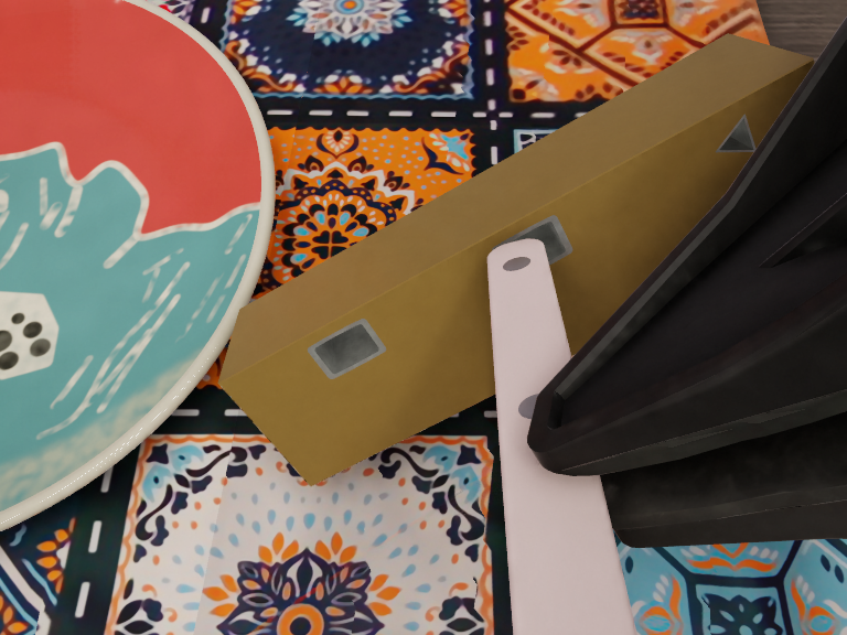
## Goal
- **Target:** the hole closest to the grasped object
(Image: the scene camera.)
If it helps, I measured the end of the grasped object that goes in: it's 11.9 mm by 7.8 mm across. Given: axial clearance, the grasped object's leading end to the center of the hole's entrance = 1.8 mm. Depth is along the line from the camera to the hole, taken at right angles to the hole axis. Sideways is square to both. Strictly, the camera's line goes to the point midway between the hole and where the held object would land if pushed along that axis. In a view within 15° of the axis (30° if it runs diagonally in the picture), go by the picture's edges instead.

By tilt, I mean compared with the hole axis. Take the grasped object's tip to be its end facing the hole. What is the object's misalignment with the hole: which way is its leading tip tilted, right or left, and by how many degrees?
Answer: Right, 7 degrees
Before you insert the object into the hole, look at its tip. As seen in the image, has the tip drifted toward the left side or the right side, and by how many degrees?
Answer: The right side, 7 degrees
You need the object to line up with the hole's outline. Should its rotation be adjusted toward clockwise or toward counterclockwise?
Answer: It should be adjusted toward counterclockwise.
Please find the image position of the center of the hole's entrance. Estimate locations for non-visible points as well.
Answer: [532, 250]
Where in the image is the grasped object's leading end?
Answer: [517, 256]
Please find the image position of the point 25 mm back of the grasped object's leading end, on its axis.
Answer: [526, 315]
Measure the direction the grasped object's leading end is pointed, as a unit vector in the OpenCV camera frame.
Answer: [0.05, -0.50, 0.87]
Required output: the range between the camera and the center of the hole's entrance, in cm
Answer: 15.1 cm
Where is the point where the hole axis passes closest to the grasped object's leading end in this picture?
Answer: [534, 253]
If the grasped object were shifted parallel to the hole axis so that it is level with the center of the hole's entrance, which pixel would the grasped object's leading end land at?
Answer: [515, 253]
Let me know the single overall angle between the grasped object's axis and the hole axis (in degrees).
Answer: 8
